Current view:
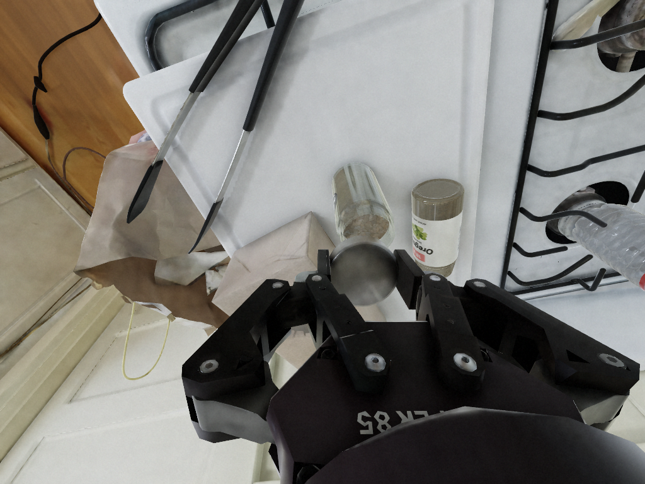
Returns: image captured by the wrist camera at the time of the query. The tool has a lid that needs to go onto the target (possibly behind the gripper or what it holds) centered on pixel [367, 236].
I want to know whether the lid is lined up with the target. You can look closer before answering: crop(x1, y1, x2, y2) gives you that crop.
crop(290, 140, 440, 290)
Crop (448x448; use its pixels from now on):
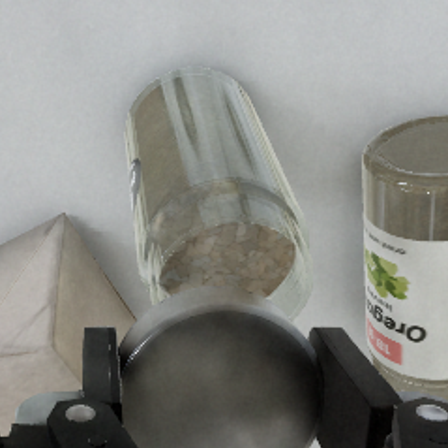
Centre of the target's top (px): (231, 287)
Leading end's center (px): (210, 382)
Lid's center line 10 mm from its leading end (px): (218, 400)
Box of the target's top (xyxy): [149, 216, 313, 349]
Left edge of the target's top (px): (151, 305)
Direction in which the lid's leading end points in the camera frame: [-0.03, -0.29, 0.96]
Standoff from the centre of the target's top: 21.4 mm
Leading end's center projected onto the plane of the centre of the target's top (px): (198, 322)

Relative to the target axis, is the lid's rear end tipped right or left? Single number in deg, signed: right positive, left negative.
6

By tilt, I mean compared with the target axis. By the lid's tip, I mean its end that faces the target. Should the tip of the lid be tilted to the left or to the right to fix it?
The tip should be tilted to the right.

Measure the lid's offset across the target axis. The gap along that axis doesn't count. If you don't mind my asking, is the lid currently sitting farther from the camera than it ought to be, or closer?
farther

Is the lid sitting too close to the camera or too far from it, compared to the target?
Too far

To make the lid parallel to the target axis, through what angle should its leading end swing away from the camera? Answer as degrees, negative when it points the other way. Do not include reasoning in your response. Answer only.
-19

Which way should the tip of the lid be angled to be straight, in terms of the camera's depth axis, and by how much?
Toward the camera, 19°

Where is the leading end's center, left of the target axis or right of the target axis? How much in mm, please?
9.6 mm left

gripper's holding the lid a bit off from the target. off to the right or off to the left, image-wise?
to the left
